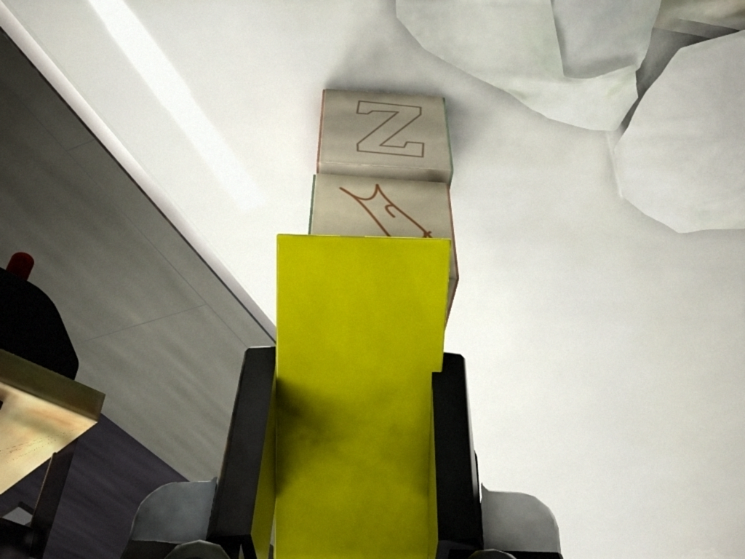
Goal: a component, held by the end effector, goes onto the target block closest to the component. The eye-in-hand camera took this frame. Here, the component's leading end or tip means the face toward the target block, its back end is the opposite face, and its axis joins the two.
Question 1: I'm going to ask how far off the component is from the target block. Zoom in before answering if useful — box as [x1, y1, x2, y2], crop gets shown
[170, 110, 610, 550]
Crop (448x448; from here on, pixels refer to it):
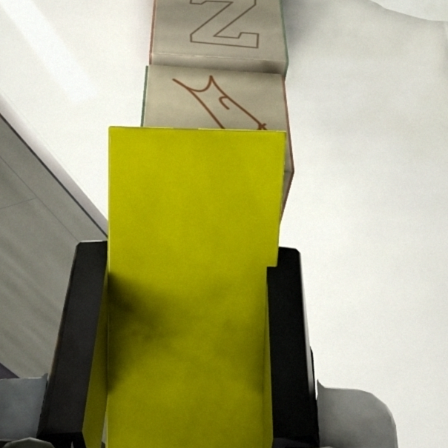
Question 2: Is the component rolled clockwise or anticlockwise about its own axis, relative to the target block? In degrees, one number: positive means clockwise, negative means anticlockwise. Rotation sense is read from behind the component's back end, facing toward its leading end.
-3.3
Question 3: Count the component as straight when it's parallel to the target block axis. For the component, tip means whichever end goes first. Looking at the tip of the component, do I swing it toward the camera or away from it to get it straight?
Toward
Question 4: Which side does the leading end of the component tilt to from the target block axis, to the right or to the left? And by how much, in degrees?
0.6 degrees right
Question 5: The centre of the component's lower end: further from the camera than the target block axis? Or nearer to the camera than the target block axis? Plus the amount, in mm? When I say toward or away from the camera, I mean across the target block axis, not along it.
2.3 mm nearer
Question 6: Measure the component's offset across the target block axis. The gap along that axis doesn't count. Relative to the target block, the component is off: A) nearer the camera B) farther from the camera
A
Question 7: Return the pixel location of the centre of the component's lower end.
[193, 258]
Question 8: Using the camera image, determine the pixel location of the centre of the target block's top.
[209, 215]
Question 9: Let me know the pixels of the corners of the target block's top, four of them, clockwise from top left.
[135, 160], [296, 171], [272, 261], [132, 254]
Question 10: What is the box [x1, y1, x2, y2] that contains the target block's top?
[132, 160, 296, 261]
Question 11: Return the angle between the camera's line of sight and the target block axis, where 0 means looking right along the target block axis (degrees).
50.7
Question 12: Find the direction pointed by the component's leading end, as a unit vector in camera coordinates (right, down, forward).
[0.01, -0.61, 0.79]
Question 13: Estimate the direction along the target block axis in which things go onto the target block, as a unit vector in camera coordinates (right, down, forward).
[0.00, -0.74, 0.68]
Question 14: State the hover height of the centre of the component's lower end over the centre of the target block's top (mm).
12.6
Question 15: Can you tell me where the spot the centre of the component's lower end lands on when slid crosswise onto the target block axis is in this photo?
[209, 265]
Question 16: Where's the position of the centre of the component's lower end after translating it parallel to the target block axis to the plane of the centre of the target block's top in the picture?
[193, 208]
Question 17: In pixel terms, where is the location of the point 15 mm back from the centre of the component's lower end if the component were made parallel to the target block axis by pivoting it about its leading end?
[191, 326]
